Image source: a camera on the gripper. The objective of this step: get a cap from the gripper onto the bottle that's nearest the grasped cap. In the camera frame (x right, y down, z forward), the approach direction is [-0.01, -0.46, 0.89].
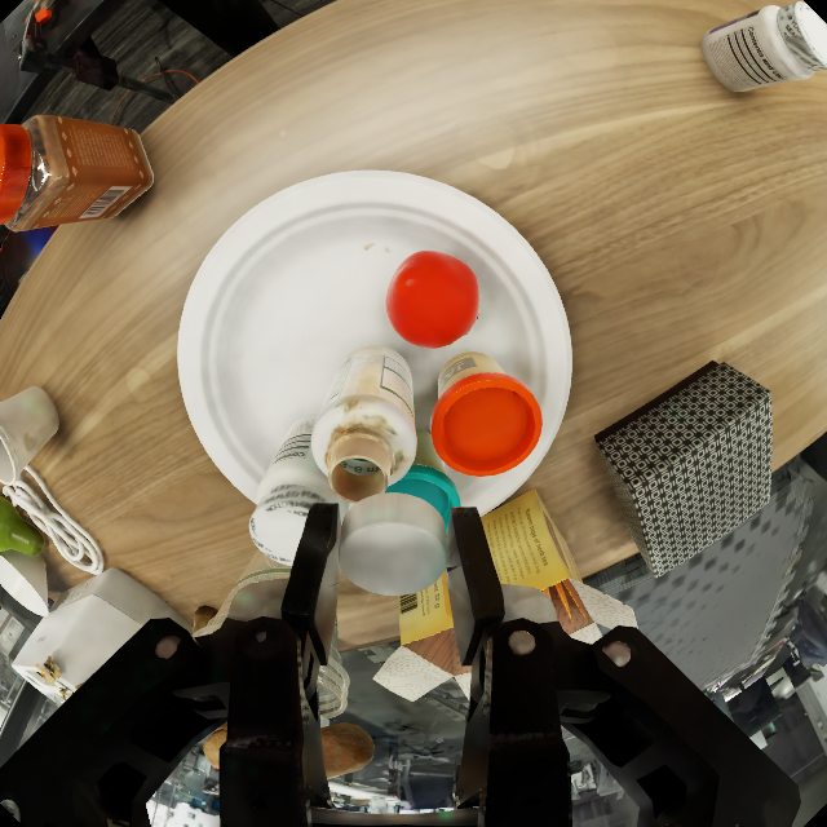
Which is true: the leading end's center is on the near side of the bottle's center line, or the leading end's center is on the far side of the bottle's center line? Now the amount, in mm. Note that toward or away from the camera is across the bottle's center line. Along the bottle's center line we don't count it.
near side, 11.2 mm

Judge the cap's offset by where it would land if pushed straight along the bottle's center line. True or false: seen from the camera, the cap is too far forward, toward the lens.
True

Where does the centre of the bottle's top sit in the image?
(357, 481)

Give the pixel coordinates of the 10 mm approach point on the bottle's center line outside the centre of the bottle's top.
(354, 499)

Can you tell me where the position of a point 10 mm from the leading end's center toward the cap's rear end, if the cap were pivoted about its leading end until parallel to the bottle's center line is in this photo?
(392, 560)

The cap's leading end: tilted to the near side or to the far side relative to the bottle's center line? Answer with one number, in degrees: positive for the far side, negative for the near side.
1

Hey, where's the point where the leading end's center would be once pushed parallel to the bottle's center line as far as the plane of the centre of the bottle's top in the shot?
(396, 458)

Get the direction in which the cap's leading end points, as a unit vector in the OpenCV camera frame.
[-0.02, -0.43, 0.90]

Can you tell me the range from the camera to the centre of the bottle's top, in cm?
13.8 cm

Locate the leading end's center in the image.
(393, 532)

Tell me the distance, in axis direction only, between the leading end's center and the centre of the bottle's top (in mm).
35.0 mm

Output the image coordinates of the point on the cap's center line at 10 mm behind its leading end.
(392, 560)
